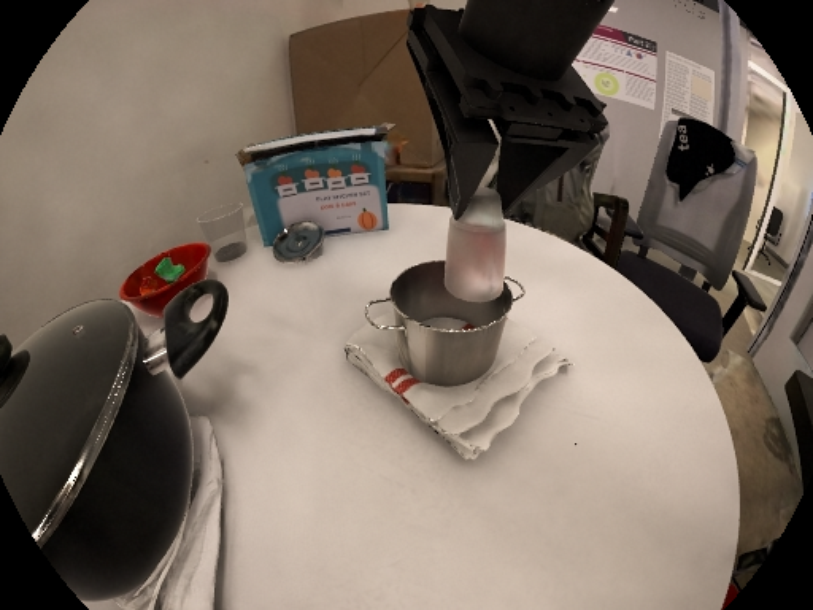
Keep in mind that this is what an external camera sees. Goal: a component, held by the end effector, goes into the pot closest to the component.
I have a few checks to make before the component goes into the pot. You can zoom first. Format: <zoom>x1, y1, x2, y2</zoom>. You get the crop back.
<zoom>290, 140, 570, 420</zoom>
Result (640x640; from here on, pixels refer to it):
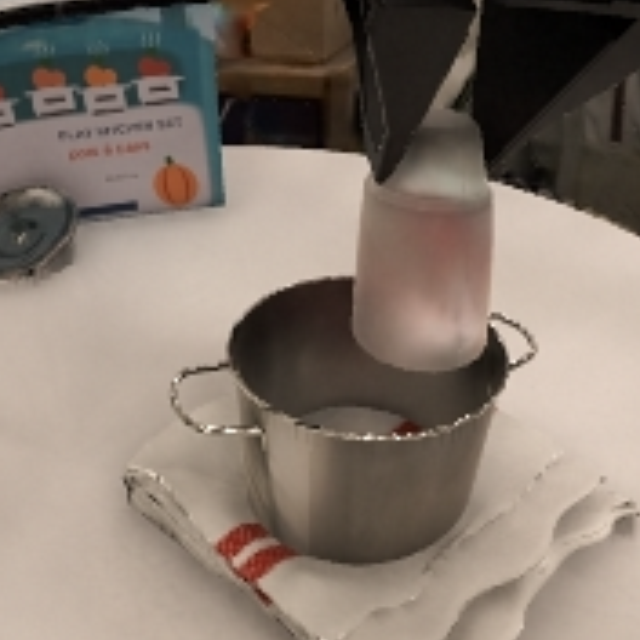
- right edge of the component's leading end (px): [486, 339]
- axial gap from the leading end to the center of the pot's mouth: 6 mm
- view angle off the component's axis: 56.1°
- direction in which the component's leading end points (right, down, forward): [0.02, 0.78, 0.62]
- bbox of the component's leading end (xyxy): [351, 295, 486, 373]
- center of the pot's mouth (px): [368, 344]
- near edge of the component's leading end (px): [417, 372]
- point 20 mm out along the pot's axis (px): [372, 292]
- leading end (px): [419, 331]
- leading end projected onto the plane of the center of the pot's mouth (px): [417, 345]
